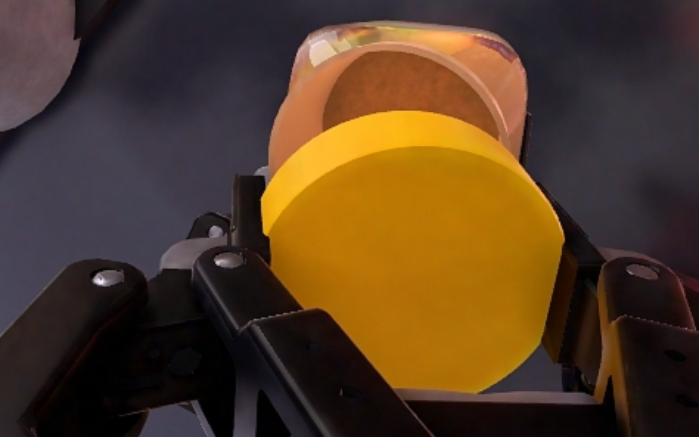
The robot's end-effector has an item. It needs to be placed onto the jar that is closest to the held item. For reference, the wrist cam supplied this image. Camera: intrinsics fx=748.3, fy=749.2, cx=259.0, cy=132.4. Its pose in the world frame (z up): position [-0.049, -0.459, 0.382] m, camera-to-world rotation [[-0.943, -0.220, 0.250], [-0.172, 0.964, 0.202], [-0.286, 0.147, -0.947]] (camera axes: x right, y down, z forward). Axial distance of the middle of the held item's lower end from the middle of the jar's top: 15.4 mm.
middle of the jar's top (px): (384, 165)
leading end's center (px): (394, 245)
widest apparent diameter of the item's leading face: 291 px
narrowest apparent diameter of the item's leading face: 247 px
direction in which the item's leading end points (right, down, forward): [-0.01, -0.39, 0.92]
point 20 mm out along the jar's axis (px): (371, 184)
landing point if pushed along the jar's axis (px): (402, 225)
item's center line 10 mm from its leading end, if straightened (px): (388, 260)
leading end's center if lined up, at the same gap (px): (374, 179)
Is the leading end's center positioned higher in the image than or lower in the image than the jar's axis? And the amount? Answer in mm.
13.4 mm lower
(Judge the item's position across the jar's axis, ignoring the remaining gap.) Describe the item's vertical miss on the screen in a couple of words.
Too far down
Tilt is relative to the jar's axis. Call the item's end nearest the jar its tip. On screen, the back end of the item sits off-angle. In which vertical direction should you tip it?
Up
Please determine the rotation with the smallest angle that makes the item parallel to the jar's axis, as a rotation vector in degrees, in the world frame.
[11, 19, 0]
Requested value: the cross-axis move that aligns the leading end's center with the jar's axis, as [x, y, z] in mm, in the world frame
[6.7, -12.4, 0.0]
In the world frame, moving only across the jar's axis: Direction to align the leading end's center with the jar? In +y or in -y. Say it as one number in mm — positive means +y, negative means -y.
-12.4
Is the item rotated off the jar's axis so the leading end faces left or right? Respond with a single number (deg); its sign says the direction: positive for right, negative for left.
-17
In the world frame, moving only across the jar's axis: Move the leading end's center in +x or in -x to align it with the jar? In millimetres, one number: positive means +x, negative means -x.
+6.7
